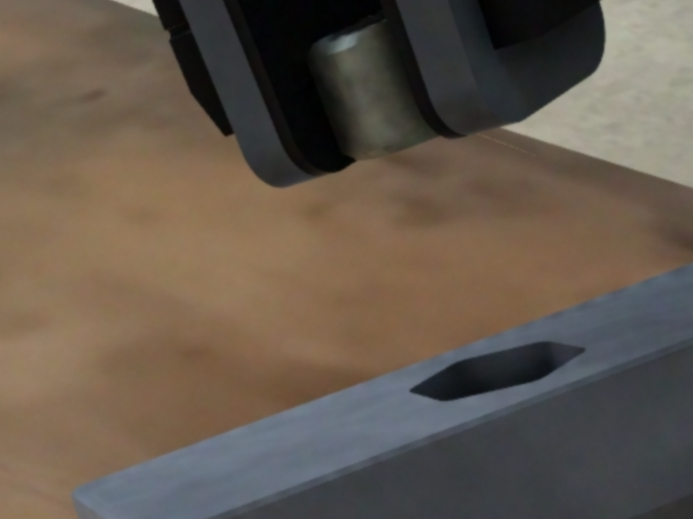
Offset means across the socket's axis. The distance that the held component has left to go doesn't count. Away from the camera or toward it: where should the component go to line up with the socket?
Away from it
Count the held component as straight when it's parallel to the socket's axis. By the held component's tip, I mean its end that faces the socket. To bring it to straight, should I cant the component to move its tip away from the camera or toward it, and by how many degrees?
Tip toward the camera, 2°
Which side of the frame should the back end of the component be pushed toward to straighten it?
Right
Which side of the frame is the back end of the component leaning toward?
Left
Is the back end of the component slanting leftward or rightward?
It slants leftward.
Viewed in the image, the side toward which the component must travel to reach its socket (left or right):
Right
